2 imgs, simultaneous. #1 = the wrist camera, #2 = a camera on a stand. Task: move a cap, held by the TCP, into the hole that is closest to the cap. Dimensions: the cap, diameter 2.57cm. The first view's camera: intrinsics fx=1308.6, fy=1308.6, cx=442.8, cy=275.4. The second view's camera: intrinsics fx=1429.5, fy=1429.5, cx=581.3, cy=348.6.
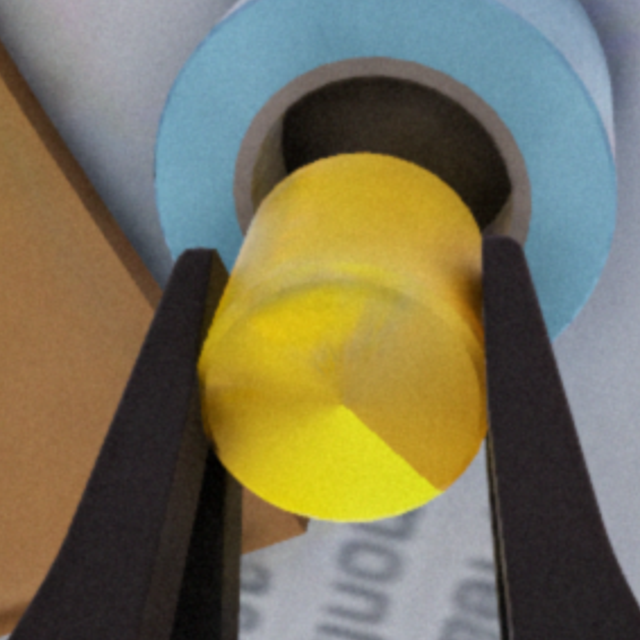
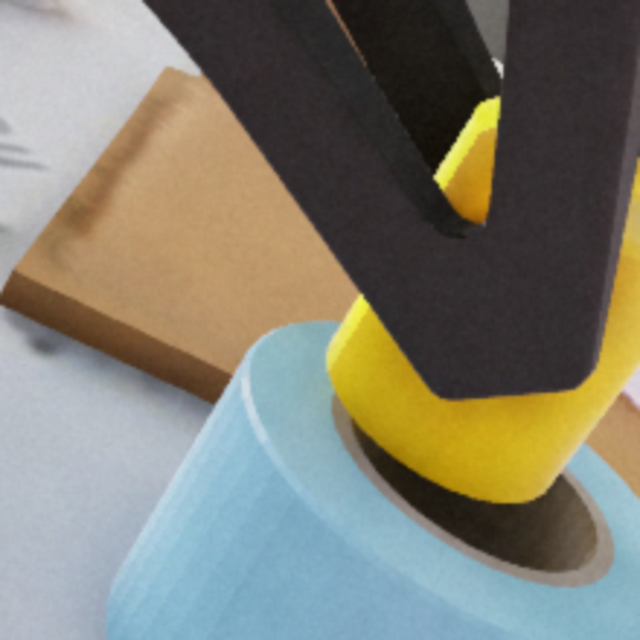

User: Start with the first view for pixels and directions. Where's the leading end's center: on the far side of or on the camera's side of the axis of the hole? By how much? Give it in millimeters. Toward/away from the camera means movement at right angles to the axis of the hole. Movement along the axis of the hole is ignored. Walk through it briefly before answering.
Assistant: The first view: leading end at [364, 268], hole at [381, 202]
The second view: leading end at [444, 409], hole at [477, 473]
Let g be the gap along the axis, d the offset away from the first view's camera, and s the offset to the right in the first view
s ≈ 0.7 mm
In the first view it looks 7.1 mm out along the axis: 0.42 g + 0.91 d - 0.01 s = 7.1
In the second view it looks 3.4 mm out along the axis: 0.91 g + 0.19 d - 0.37 s = 3.4
Solving: g = 2.6 mm, d = 6.6 mm
So: 6.6 mm to the far side
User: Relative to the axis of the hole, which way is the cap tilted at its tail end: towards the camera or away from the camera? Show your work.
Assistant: If it were straight, the cap would be seen about 28° from end-on
It's seen about 24° from end-on
Its tail end leans 28 - 24 = 4° towards the camera, so its leading end points away from the camera
So: Towards
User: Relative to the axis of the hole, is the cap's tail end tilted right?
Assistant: Yes
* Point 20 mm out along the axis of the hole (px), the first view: [350, 287]
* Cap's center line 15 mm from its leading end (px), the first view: [354, 331]
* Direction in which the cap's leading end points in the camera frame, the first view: [0.01, -0.41, 0.91]
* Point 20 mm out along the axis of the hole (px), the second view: [587, 310]
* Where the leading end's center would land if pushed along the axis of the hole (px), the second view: [431, 429]
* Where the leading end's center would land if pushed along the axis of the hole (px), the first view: [368, 257]
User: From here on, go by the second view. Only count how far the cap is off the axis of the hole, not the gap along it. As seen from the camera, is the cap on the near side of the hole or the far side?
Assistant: far
